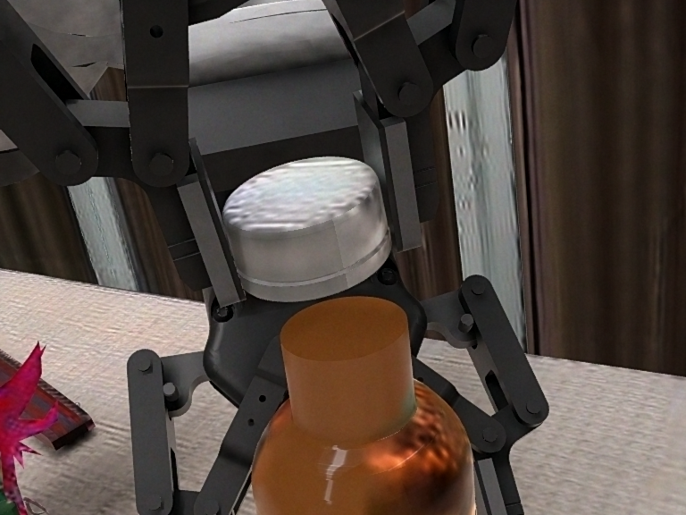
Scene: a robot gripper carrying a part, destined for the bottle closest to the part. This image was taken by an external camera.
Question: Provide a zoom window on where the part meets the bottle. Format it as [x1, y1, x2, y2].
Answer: [160, 170, 460, 470]
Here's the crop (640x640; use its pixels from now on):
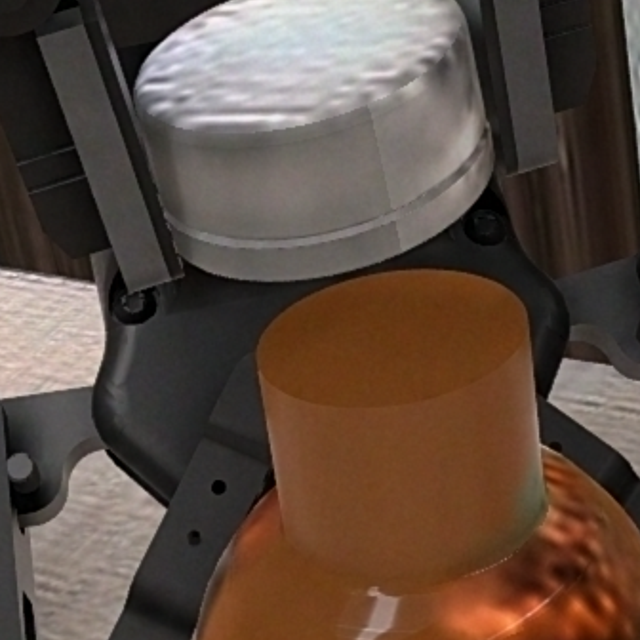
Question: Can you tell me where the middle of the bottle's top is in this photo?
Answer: (391, 334)
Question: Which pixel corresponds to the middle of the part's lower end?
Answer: (328, 184)
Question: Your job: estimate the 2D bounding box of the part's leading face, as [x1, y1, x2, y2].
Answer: [165, 100, 495, 282]
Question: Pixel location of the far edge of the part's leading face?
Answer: (316, 108)
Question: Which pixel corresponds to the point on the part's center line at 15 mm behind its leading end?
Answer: (300, 76)
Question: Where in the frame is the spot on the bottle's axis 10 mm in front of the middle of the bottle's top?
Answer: (379, 262)
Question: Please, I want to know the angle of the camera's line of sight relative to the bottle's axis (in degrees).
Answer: 61°
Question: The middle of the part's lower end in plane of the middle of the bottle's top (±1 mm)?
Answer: no
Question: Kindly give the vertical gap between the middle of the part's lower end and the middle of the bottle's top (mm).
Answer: 20.0 mm
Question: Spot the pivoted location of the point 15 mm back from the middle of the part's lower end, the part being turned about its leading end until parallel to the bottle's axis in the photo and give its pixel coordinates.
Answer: (309, 69)
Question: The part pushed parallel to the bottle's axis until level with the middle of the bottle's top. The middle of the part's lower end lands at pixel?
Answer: (353, 328)
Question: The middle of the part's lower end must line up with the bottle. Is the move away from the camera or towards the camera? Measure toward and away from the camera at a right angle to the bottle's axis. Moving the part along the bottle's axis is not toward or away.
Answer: towards
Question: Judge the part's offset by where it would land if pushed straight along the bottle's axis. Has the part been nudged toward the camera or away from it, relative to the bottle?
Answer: Away from it
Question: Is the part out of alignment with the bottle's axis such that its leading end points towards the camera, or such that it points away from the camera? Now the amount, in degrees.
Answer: away, 6°
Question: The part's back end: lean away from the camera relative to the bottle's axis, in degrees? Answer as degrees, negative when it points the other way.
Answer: -6
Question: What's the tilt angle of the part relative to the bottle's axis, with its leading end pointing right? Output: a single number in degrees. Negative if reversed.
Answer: 4
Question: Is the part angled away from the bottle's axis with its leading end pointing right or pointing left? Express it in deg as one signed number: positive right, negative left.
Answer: 4
